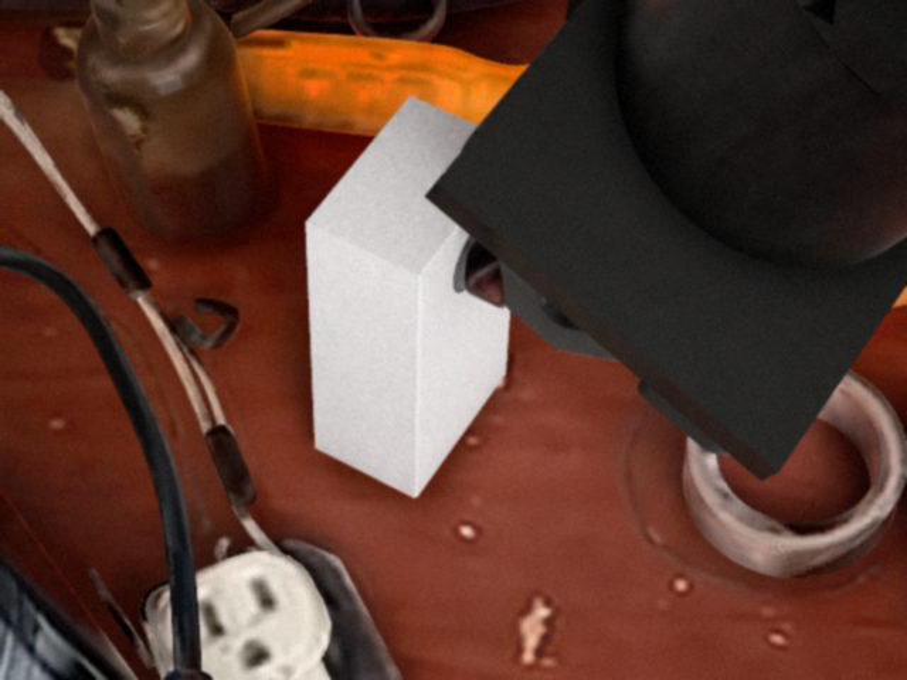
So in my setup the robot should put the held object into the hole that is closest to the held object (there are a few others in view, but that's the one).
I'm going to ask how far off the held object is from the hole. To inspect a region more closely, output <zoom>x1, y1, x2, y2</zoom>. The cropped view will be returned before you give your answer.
<zoom>390, 180, 560, 350</zoom>
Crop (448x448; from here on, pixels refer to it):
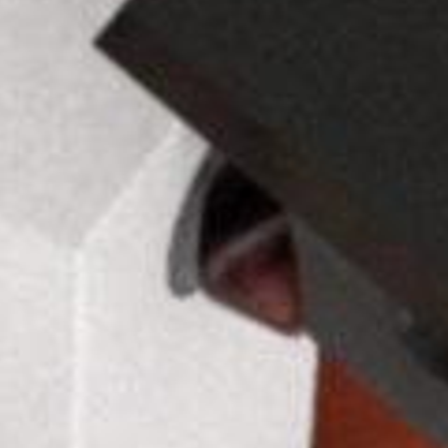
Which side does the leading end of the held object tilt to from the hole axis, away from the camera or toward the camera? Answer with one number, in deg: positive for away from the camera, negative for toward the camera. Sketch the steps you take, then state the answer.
If it were straight, the held object would be seen about 73° from end-on
It's seen about 69° from end-on
Its rear end leans 73 - 69 = 4° toward the camera, so its leading end points away from the camera
Final answer: +4
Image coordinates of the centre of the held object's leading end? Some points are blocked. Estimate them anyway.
x=242, y=196
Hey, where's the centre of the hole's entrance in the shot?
x=231, y=184
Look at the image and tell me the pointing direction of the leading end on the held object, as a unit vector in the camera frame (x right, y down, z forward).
[-0.83, -0.42, 0.36]
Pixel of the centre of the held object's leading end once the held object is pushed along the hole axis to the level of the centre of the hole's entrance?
x=222, y=187
